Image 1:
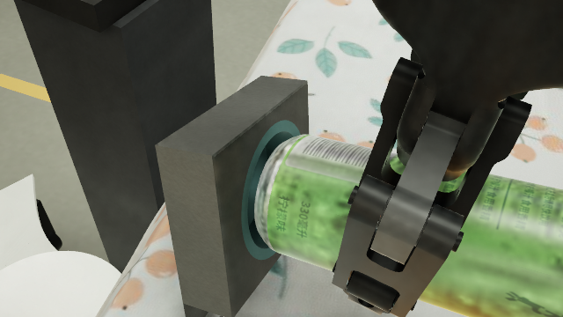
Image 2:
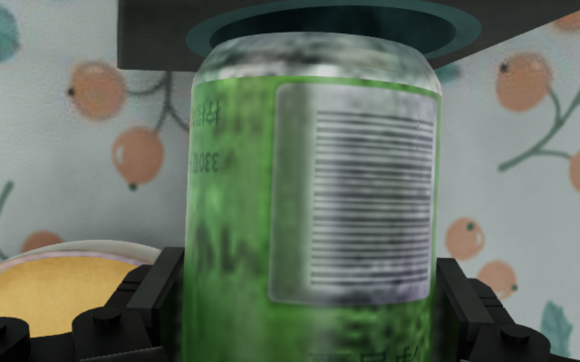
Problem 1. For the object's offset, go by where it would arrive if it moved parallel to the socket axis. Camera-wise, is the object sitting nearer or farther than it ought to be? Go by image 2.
nearer
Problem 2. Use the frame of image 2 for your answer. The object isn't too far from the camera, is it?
No, it isn't.
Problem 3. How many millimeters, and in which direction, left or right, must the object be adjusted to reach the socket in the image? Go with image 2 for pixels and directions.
3.3 mm, right
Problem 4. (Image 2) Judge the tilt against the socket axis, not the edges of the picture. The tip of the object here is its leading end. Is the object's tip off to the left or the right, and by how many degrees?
The right, 4°
